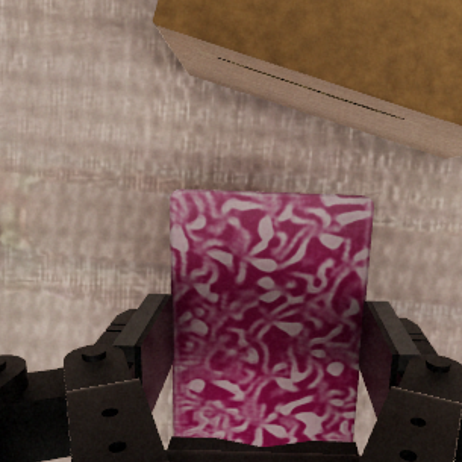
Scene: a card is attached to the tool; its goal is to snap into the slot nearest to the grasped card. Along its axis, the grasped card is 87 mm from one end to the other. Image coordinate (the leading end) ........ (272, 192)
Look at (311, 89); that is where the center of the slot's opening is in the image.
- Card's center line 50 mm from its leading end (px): (266, 355)
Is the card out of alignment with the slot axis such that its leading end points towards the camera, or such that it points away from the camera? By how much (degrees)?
Towards, 10.0°
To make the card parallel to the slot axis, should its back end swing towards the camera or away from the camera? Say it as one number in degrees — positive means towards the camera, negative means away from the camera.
10.0
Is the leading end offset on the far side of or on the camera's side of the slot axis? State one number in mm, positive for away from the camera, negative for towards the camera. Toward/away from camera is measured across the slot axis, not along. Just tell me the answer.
-12.7
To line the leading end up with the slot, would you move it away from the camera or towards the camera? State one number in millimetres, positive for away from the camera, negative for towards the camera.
12.7
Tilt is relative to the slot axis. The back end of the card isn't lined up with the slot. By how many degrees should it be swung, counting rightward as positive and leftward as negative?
-15.3°
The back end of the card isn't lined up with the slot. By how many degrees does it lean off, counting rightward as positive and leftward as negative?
+15.3°
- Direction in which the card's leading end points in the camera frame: [0.04, -0.96, -0.26]
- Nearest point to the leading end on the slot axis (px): (278, 194)
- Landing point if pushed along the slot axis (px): (308, 77)
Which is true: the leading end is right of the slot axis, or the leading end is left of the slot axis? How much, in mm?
Left, 1.8 mm
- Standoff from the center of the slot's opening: 32.4 mm
